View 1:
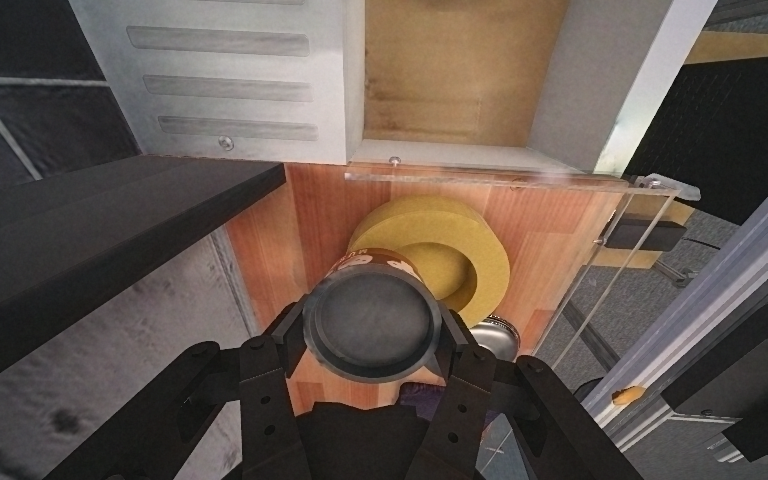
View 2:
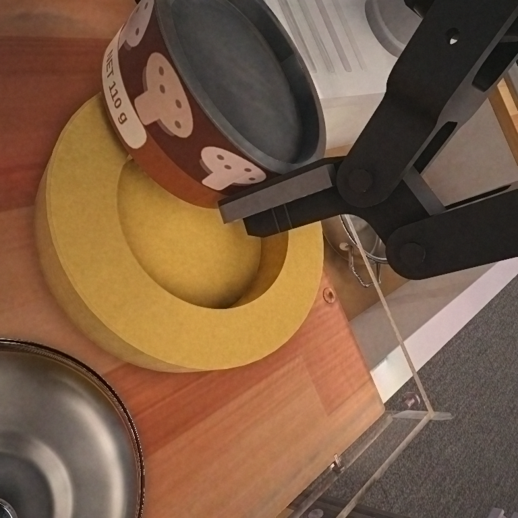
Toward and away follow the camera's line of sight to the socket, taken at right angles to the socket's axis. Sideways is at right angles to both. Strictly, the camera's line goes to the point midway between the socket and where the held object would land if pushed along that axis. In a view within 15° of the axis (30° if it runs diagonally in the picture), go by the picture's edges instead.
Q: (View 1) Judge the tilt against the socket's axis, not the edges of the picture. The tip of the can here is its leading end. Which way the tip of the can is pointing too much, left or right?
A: It points too much to the left.

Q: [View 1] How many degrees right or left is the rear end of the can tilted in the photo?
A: 2° right.

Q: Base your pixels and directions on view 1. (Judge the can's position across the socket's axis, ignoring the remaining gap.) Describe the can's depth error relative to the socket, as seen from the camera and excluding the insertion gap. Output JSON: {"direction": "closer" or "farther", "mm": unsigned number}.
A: {"direction": "closer", "mm": 1.5}

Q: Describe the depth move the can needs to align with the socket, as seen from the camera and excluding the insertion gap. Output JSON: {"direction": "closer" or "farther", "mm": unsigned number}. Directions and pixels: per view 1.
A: {"direction": "farther", "mm": 1.5}

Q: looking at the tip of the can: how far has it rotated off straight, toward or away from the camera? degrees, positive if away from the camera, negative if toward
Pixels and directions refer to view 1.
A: +14°

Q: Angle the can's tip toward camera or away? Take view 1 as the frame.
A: toward

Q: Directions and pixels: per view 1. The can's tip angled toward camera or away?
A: away

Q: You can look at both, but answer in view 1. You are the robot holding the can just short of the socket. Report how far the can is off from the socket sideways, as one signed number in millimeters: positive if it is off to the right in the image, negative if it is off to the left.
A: -29.7 mm

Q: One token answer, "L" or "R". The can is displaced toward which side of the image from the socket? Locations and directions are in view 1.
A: L

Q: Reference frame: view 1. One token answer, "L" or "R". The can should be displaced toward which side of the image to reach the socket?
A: R
